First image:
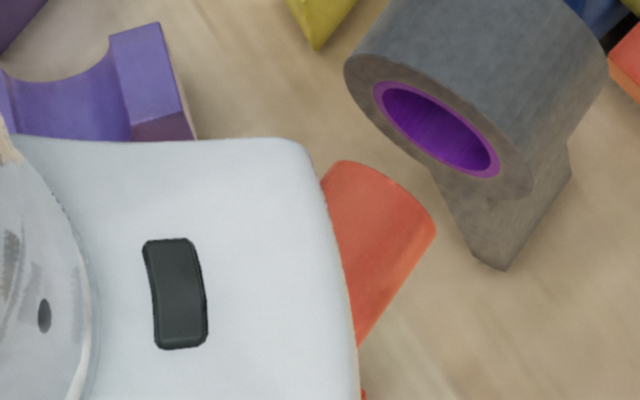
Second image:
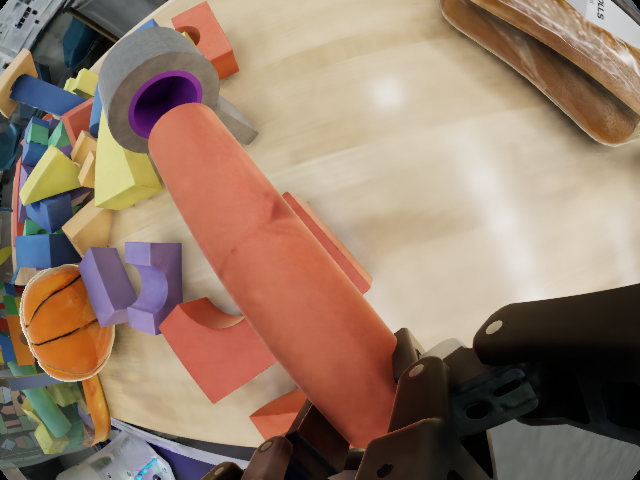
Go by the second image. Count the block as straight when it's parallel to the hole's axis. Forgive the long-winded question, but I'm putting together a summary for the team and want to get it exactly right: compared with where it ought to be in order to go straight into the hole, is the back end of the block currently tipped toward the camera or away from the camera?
Toward
